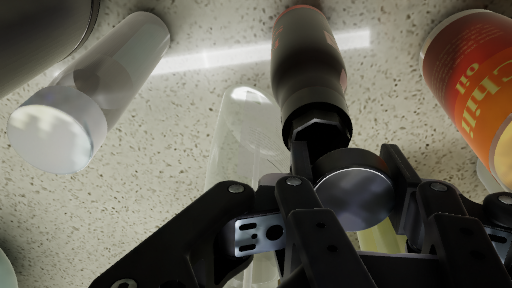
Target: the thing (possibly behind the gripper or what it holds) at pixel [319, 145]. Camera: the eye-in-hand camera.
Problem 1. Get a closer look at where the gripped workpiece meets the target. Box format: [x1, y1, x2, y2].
[250, 70, 420, 240]
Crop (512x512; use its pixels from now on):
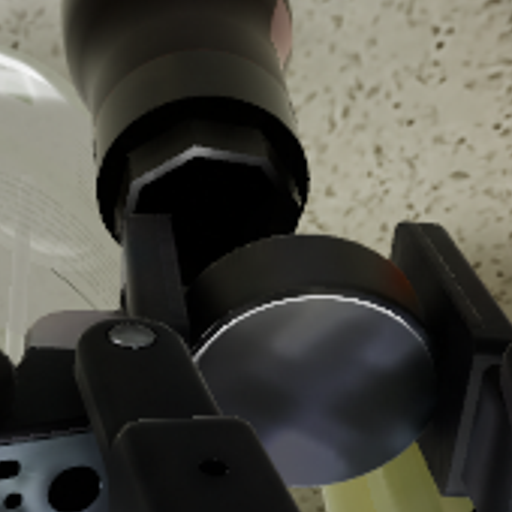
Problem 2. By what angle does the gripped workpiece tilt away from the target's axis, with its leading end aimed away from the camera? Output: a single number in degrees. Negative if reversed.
2
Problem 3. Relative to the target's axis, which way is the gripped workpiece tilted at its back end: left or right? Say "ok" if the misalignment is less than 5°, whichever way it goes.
ok
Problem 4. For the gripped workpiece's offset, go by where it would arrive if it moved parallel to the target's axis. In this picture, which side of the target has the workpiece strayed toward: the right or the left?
It has strayed toward the right.
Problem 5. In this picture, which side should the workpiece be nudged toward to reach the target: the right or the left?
It should be nudged toward the left.
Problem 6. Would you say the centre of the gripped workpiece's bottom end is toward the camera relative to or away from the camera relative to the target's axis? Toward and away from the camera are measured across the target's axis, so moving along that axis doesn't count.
Away
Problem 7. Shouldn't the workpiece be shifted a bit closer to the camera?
Yes
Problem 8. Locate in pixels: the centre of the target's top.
(208, 225)
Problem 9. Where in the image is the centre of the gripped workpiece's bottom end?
(293, 333)
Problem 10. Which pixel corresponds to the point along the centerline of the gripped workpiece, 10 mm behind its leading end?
(305, 382)
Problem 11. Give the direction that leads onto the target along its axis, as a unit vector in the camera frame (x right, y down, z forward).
[0.05, -0.55, 0.84]
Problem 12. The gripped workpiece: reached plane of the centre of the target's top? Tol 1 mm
No
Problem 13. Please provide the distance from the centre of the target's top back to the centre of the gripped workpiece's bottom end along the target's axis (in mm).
21.5 mm
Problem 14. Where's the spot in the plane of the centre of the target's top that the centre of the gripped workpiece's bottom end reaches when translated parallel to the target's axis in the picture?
(271, 242)
